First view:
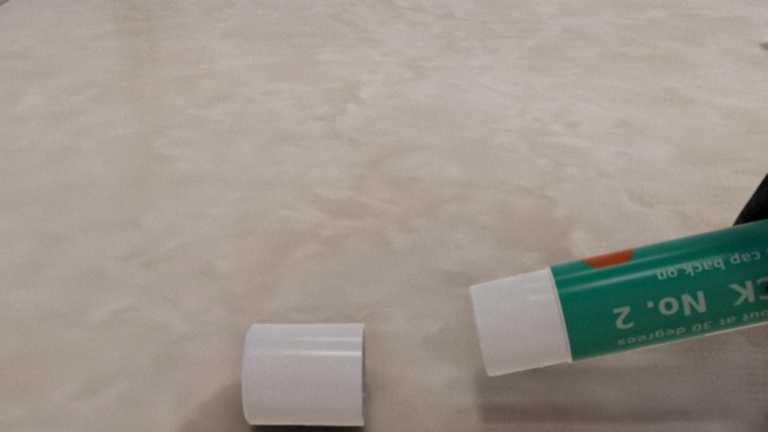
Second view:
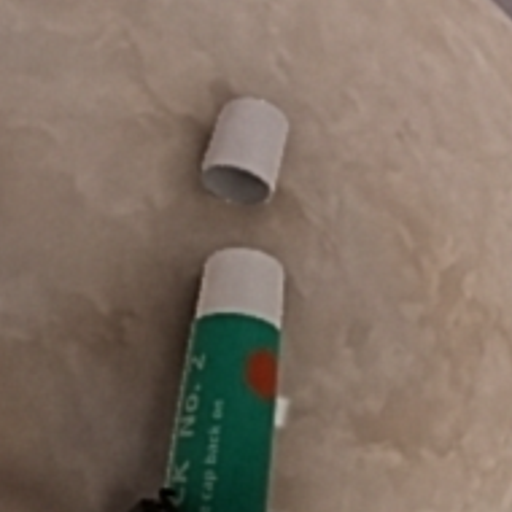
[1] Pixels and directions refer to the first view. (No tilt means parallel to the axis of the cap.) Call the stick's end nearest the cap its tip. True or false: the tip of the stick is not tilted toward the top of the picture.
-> True

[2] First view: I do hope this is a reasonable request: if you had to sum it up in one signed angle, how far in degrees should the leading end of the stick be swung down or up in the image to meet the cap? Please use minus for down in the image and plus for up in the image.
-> +12°

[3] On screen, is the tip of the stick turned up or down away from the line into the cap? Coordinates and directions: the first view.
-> down

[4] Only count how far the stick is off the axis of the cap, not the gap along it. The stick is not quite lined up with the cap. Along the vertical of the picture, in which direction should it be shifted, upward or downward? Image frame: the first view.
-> Downward

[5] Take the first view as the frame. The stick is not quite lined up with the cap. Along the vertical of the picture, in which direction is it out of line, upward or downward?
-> Upward

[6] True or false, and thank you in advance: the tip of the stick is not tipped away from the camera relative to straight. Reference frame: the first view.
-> False

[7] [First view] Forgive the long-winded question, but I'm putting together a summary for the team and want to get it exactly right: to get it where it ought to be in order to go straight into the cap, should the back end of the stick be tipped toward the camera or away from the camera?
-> Away
